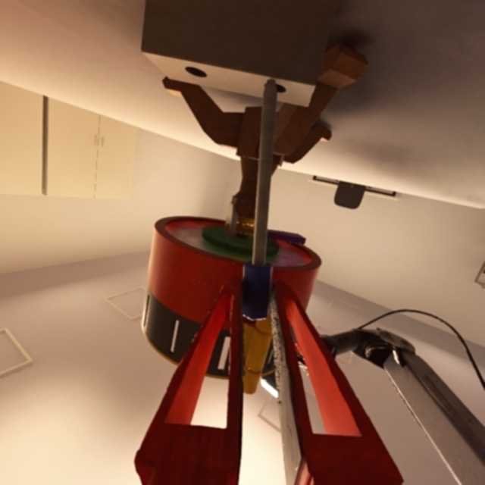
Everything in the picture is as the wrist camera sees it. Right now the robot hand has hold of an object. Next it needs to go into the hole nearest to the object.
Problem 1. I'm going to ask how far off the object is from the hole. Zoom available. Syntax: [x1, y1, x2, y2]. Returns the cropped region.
[210, 20, 370, 180]
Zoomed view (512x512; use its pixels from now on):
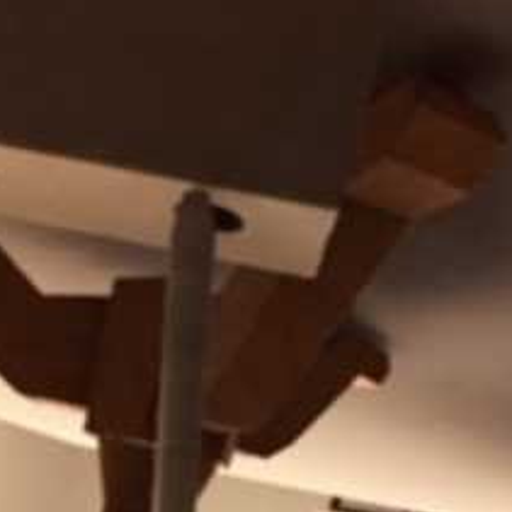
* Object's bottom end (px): [195, 195]
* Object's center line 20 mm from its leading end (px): [182, 391]
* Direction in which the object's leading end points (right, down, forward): [0.05, -0.98, -0.21]
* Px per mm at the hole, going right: 8.4
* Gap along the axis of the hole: 1.2 mm
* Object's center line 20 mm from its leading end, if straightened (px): [151, 388]
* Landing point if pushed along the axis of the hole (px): [198, 182]
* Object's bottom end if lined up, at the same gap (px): [206, 228]
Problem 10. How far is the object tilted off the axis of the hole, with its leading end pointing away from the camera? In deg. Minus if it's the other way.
3
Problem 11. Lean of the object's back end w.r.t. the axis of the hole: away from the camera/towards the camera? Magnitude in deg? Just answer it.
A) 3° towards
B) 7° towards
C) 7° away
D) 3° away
A
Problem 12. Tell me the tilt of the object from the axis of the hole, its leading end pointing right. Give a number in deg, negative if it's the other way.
-10
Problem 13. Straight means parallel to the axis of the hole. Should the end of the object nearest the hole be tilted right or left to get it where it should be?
right
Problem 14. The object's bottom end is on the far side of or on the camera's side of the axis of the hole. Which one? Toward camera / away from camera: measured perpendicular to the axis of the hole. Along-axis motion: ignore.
Camera's side
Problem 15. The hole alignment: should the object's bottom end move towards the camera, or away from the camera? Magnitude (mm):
9.1 mm away
